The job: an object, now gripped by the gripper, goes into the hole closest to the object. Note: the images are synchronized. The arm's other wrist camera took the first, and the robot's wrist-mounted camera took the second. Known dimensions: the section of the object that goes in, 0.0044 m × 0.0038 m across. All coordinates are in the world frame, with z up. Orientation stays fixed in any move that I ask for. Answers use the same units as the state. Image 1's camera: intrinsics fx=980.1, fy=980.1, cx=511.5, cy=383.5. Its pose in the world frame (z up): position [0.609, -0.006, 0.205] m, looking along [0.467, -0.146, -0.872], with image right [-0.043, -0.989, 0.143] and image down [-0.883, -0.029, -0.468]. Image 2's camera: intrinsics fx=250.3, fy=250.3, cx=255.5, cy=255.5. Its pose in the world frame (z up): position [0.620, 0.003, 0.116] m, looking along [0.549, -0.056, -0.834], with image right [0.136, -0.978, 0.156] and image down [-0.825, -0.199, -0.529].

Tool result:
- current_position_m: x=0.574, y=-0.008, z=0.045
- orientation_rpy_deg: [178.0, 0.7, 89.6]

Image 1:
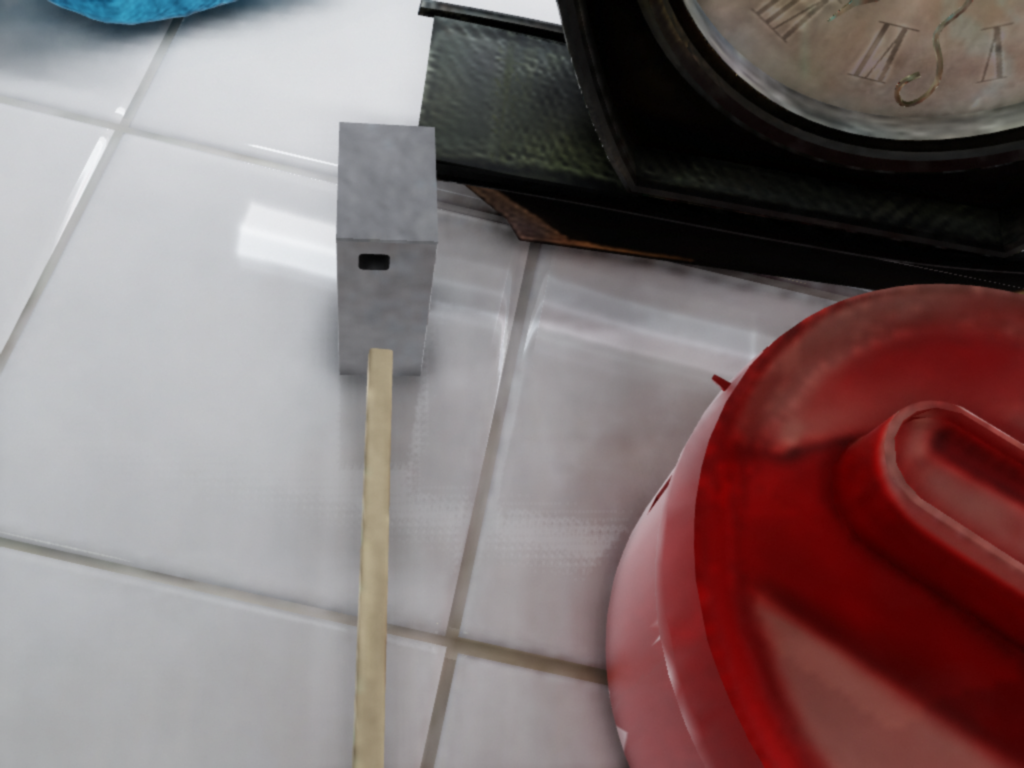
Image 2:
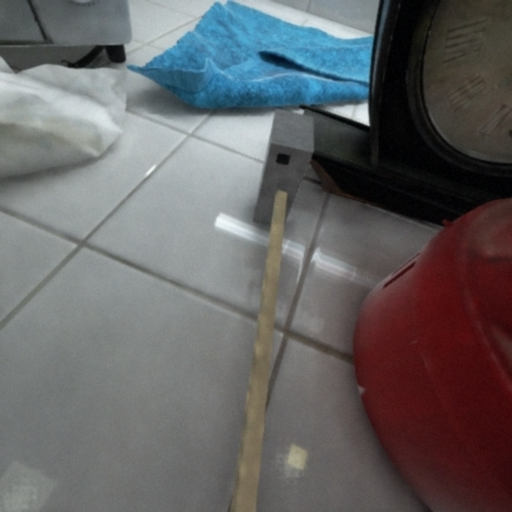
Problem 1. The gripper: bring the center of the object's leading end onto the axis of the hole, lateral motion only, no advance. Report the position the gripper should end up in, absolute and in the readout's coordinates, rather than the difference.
x=0.574, y=-0.007, z=0.049
